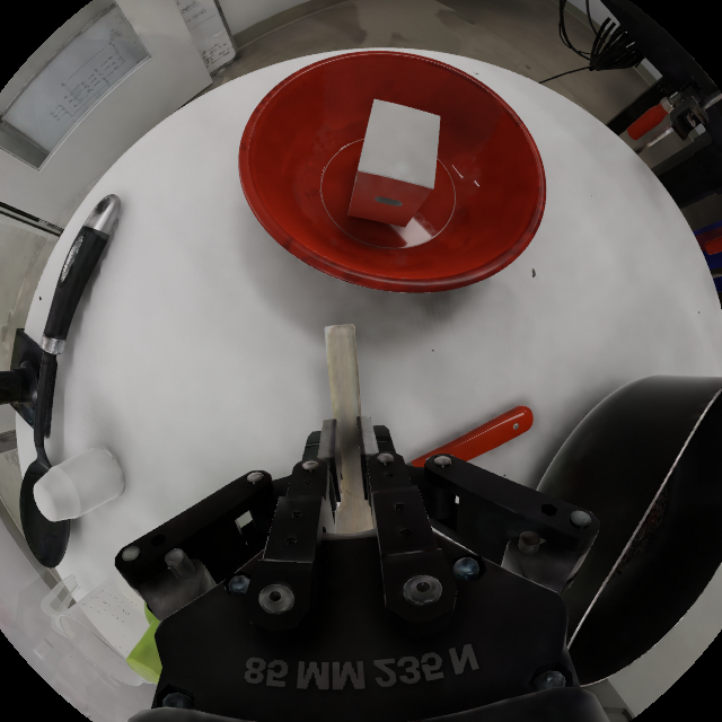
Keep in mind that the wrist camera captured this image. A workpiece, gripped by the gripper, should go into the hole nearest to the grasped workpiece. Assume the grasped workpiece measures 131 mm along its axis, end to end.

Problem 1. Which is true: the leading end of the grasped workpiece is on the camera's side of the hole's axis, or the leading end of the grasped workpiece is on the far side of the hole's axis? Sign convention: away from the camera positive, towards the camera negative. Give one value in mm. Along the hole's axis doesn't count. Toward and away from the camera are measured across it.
-8.5

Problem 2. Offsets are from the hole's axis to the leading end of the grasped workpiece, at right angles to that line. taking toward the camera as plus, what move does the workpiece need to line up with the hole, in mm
-8.5 mm

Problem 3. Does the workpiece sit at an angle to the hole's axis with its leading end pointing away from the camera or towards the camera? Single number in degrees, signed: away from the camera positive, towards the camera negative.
-1

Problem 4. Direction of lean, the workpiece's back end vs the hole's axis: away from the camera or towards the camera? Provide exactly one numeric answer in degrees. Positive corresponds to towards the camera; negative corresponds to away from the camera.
-1

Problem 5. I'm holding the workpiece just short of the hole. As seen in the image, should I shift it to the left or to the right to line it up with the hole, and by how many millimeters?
To the right, 13.2 mm

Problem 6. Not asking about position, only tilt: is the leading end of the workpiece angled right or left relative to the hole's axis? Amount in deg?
Left, 14 degrees

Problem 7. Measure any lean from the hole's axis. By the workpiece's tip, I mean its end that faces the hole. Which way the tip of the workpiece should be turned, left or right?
It should be turned to the right.

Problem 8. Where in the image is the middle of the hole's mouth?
x=388, y=201

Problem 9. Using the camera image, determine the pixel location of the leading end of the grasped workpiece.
x=339, y=325

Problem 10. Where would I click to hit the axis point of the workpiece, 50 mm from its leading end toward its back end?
x=349, y=433

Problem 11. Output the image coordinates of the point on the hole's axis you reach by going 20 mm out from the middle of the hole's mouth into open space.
x=383, y=234

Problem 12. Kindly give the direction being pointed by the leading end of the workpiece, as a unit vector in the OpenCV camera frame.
[-0.09, -1.00, -0.04]

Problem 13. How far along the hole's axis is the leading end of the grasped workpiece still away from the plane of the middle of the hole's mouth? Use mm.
69.9 mm

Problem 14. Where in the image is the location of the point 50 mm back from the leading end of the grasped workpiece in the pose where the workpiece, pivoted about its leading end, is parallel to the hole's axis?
x=322, y=432

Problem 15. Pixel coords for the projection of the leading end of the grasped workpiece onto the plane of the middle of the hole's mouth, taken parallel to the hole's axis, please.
x=364, y=189

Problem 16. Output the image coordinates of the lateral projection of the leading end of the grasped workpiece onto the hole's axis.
x=367, y=331
